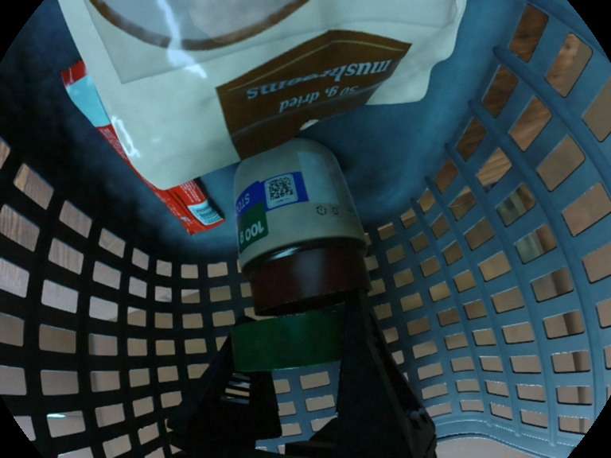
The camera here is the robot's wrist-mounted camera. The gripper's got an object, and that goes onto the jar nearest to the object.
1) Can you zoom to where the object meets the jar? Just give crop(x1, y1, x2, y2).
crop(170, 188, 440, 458)
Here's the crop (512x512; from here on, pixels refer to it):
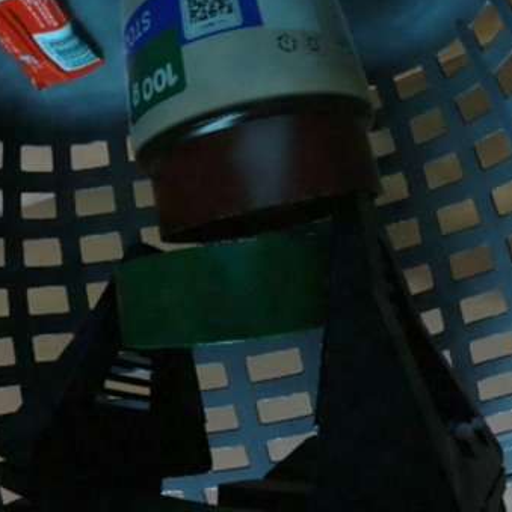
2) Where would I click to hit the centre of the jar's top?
(273, 221)
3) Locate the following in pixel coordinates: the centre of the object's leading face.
(240, 262)
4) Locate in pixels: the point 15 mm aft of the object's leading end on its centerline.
(248, 316)
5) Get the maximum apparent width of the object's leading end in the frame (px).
251
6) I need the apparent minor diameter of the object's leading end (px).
35
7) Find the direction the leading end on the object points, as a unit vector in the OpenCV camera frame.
[-0.14, -0.85, 0.51]
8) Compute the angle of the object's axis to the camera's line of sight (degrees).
82
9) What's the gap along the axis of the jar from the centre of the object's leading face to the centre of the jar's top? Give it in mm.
8.5 mm
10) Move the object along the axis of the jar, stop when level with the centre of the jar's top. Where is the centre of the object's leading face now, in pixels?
(234, 232)
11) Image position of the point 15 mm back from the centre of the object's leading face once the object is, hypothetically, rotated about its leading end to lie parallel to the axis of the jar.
(252, 315)
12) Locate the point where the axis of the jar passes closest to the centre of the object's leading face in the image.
(280, 253)
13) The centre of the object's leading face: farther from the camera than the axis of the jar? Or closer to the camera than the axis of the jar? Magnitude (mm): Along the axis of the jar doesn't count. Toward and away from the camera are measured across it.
Hard to tell from this view: somewhere between 3.0 mm closer and 11.0 mm farther. I'd look again from closer, or from another side.
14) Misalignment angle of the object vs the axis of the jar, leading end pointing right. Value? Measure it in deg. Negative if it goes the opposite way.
+4
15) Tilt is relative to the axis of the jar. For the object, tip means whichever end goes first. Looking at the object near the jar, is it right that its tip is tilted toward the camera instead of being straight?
No
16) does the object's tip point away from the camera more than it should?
yes
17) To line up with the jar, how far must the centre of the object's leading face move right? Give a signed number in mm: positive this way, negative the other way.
+10.8
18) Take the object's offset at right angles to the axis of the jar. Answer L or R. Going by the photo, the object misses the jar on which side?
L
